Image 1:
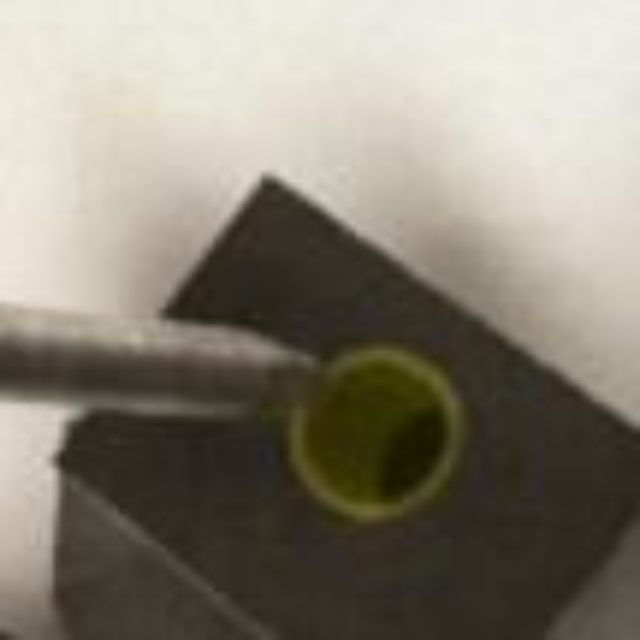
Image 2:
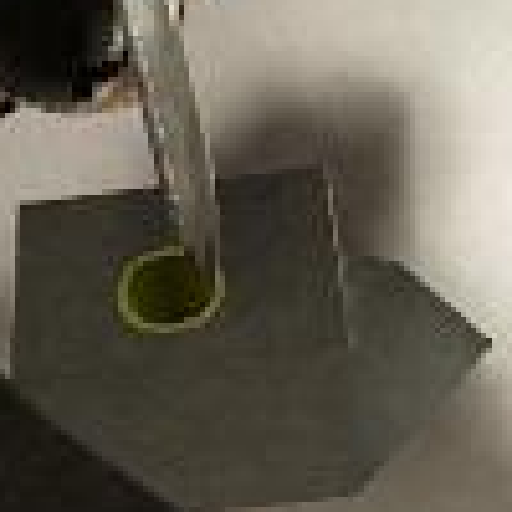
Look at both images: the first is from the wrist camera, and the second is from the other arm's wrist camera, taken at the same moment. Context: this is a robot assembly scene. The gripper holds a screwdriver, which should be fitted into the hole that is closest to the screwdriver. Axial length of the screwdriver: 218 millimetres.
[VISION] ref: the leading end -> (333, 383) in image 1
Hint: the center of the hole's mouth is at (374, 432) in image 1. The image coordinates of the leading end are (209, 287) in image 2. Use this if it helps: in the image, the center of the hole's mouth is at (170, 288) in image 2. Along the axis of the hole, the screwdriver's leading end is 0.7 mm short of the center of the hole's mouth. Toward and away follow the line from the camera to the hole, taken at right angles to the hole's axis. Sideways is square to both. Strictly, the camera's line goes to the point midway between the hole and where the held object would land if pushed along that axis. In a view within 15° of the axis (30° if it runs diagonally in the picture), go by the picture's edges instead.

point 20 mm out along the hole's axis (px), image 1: (259, 367)
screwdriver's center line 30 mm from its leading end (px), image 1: (127, 364)
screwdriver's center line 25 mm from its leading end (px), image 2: (166, 90)
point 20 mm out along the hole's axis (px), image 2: (148, 155)
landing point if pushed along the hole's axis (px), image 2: (210, 291)
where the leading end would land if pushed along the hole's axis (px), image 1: (336, 385)
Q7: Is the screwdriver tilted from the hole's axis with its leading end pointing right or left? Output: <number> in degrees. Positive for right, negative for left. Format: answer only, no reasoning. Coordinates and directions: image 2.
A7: 3
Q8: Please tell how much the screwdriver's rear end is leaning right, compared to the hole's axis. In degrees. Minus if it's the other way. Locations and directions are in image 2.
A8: -3
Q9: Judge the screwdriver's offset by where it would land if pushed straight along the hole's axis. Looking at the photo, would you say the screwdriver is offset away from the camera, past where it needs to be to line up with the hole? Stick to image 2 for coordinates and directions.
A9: No
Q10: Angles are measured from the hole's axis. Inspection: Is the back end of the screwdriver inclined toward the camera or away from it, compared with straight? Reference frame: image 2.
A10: The back end is inclined 10° away from the camera.
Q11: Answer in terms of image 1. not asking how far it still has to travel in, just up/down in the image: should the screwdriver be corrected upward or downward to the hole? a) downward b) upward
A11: a
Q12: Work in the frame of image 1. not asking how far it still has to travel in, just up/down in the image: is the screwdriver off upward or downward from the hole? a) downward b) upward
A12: b
